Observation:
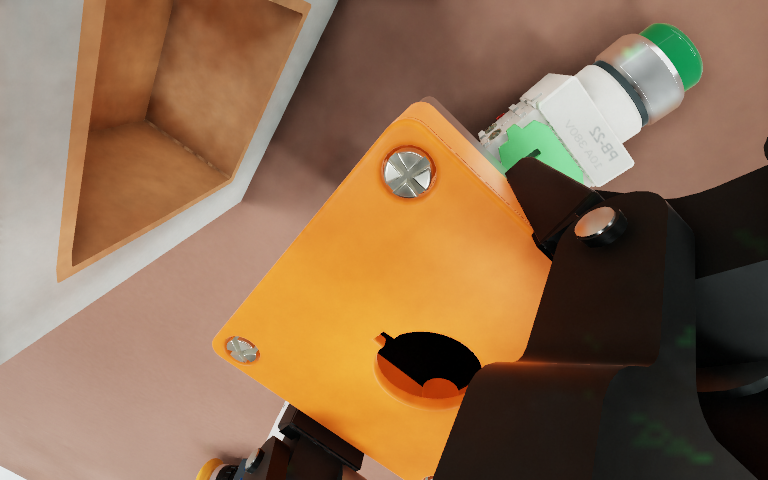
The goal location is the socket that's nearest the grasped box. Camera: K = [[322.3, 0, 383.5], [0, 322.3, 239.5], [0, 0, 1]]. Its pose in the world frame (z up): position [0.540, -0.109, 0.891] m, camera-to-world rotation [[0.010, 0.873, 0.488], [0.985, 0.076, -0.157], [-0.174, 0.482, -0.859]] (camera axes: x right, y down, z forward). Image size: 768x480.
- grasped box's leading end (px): [332, 198]
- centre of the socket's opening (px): [201, 123]
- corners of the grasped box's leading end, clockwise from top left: [399, 112], [426, 88], [310, 227], [206, 346]
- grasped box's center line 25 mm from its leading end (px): [399, 255]
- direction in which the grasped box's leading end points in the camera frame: [-0.75, -0.63, -0.19]
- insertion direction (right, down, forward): [-0.81, -0.57, -0.16]
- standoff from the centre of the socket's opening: 42.3 mm
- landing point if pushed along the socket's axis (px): [196, 101]
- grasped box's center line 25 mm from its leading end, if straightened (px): [404, 249]

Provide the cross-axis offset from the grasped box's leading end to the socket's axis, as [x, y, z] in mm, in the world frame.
[6.5, -4.7, -5.7]

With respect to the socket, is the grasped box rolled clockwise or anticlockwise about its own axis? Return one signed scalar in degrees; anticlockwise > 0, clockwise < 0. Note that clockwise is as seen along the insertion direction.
-1

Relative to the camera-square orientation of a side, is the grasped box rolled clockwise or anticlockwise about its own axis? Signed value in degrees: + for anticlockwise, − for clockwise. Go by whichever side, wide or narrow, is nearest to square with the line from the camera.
28

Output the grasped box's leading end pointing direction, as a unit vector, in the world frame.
[-0.65, -0.76, -0.02]

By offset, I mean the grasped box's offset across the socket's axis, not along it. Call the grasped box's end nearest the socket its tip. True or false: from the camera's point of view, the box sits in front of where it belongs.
True

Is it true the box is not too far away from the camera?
Yes

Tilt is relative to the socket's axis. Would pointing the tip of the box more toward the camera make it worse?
Yes

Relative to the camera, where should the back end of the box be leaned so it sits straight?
Toward the camera

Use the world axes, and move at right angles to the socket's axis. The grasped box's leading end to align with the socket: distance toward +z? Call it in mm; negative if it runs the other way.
-5.7
